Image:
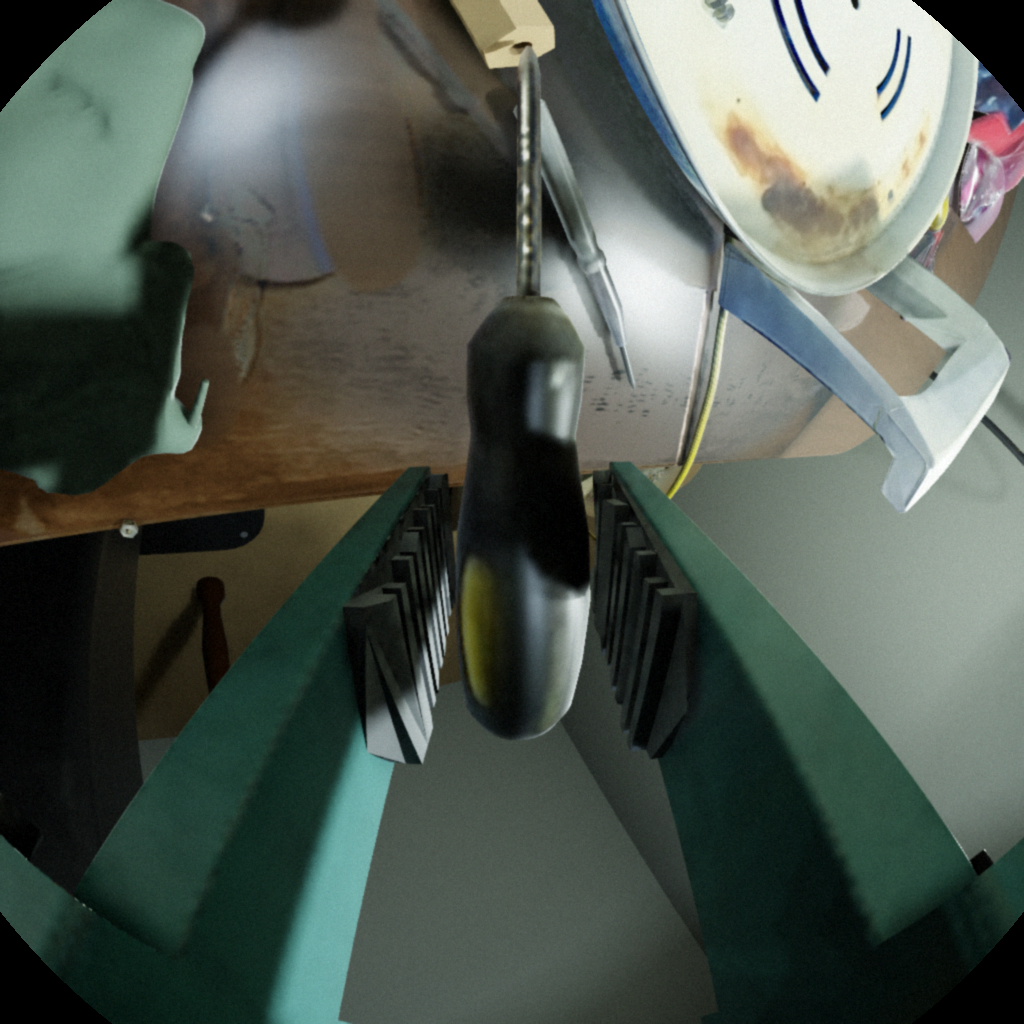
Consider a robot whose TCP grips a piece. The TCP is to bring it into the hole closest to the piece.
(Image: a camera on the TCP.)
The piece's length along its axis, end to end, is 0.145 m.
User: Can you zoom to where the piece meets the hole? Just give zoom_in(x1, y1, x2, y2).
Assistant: zoom_in(480, 10, 670, 200)
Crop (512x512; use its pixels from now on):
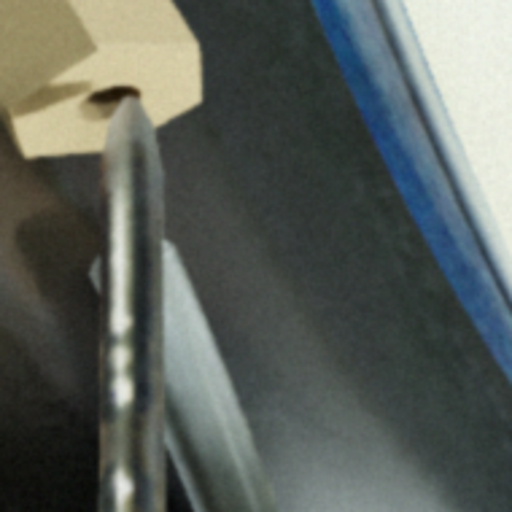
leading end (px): [131, 100]
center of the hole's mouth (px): [108, 103]
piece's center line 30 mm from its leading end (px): [125, 438]
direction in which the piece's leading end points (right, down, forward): [0.02, -0.94, -0.35]
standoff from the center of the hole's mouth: 2.6 mm
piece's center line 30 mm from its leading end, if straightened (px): [299, 433]
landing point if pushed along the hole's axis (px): [117, 76]
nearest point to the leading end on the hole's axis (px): [122, 127]
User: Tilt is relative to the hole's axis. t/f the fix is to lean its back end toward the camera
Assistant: false
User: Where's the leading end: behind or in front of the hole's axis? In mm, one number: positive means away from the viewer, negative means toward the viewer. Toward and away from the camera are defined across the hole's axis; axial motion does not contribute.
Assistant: -3.6
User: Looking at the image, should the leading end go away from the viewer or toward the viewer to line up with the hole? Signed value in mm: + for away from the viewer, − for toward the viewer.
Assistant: 3.6
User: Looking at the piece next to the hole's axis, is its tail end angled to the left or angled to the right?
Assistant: left
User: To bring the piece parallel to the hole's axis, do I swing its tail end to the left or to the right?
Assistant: right
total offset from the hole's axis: 3.9 mm
